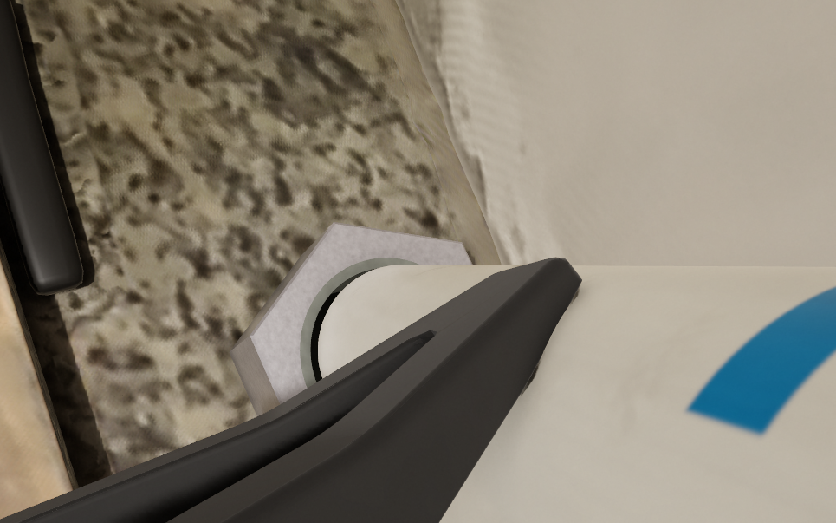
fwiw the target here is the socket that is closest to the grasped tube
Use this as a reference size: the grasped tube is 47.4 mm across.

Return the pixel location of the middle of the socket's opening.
(393, 350)

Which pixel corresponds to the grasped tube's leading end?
(401, 348)

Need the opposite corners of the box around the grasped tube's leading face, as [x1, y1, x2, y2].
[317, 264, 481, 432]

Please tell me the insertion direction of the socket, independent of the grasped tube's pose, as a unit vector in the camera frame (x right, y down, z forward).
[-0.33, 0.24, 0.91]

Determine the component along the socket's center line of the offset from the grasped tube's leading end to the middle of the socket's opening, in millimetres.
6.5

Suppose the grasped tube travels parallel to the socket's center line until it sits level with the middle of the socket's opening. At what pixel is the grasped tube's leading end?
(393, 350)

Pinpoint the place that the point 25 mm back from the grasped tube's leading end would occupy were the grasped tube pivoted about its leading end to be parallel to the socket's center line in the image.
(435, 338)

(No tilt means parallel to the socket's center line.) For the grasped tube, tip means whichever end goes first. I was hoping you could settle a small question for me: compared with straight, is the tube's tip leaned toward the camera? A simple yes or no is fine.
No

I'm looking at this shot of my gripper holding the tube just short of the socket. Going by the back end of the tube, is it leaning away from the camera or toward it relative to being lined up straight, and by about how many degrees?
Toward the camera, 11°

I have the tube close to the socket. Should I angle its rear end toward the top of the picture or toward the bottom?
Top

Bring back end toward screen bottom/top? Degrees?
Toward screen top, 10°
